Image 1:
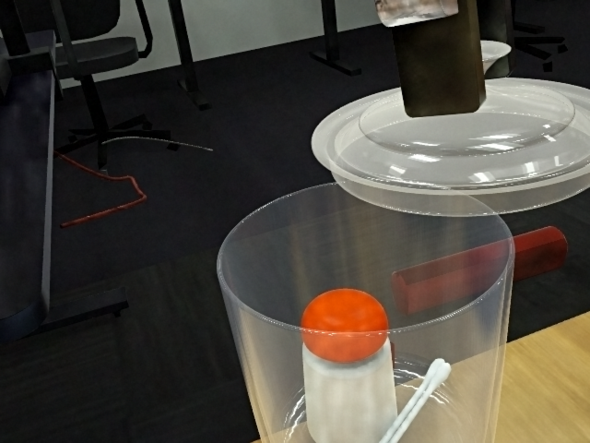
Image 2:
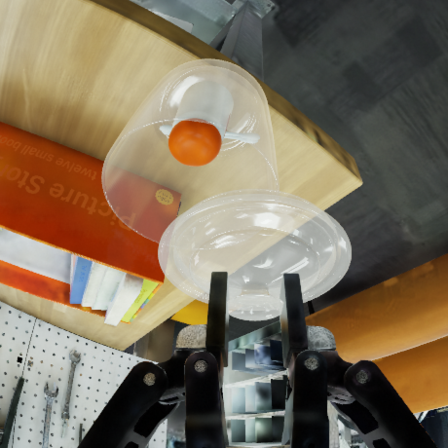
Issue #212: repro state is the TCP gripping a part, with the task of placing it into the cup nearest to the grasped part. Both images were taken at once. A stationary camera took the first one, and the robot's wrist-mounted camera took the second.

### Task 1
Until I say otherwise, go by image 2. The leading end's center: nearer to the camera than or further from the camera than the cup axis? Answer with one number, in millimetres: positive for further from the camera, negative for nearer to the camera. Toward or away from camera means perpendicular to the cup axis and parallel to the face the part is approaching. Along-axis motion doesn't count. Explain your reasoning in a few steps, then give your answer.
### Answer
Image 2: leading end at (254, 250), cup at (187, 197)
Image 1: leading end at (461, 155), cup at (360, 240)
Let g be the gap along the axis, d the offset away from image 2's camera, and s the offset to the right in image 2
s ≈ 35.7 mm
In image 2 it looks 19.2 mm out along the axis: 0.71 g + 0.69 d - 0.12 s = 19.2
In image 1 it looks 24.6 mm out along the axis: 0.86 g - 0.3 d + 0.42 s = 24.6
Solving: g = 17.0 mm, d = 16.6 mm
Final answer: 16.6
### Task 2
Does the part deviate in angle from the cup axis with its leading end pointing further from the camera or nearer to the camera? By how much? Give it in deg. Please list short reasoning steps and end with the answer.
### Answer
Leading end at (254, 250)
30 mm back along its center line: (255, 303)
If it were straight, that would be at (254, 304)
The difference has a component of 0.7 px nearer to the camera
At about 0.99 px/mm, that's 0.7 / 0.99 = 0.7 mm
Its rear end leans asin(0.7 / 30) = 1° that way, so its leading end points further from the camera
Final answer: Further, 1°
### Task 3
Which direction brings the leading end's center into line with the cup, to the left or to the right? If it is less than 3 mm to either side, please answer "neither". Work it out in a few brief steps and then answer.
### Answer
Leading end at (254, 250), cup at (187, 197)
Gap along the axis ≈ 16.8 mm
Pushed straight in, it lands at (254, 224)
Its miss has a component of 69.7 px to the right
Scale that way ≈ 1.95 px/mm
Offset = 69.7 / 1.95 = 35.7 mm
Final answer: Left
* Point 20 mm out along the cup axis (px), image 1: (355, 181)
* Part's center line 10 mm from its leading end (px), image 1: (461, 125)
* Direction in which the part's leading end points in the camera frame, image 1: [0.14, 0.88, 0.46]
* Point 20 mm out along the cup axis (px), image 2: (181, 228)
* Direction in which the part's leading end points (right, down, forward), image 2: [-0.02, -0.84, 0.55]
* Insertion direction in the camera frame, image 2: [-0.02, -0.85, 0.53]
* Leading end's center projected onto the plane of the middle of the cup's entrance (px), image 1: (461, 202)
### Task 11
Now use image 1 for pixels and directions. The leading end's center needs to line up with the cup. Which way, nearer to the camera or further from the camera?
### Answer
Nearer
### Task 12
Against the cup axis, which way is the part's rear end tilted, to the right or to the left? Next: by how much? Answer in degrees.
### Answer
Left, 1°
